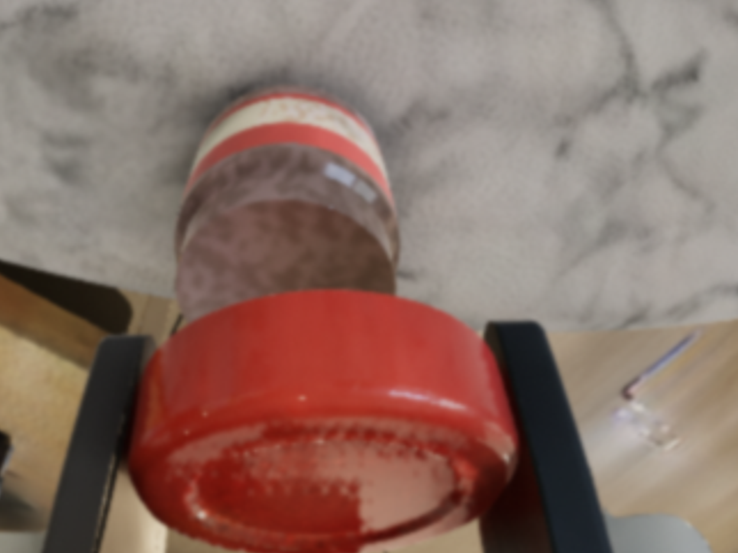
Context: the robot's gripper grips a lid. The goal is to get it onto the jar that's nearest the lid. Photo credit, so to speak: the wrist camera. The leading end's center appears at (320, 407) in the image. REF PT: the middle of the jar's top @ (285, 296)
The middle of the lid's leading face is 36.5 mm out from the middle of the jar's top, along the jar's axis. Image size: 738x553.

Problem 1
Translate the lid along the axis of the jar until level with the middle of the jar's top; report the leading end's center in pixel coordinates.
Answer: (317, 240)

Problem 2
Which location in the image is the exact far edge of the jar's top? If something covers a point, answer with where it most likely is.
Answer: (285, 374)

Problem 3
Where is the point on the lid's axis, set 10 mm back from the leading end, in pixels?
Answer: (324, 482)

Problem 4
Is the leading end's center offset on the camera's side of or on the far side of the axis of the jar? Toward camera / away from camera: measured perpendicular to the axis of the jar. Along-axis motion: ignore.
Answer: Camera's side

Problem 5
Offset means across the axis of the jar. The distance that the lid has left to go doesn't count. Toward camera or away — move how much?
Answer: 12.0 mm away from the camera.

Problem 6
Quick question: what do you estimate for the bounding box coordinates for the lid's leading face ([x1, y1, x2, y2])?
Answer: [140, 288, 499, 480]

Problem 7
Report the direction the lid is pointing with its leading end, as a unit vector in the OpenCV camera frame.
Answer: [-0.04, -0.76, 0.65]

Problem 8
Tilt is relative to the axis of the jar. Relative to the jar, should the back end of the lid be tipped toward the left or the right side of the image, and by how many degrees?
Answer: Toward the left side, 2 degrees

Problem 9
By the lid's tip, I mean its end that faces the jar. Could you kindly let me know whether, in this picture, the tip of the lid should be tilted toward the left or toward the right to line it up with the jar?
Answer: The tip should be tilted toward the right.

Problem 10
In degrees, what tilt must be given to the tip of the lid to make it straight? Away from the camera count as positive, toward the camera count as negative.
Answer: +10°

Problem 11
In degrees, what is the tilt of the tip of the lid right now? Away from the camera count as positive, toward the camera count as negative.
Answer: -10°

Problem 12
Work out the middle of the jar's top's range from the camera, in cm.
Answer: 11.1 cm

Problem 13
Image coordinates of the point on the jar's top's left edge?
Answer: (174, 294)
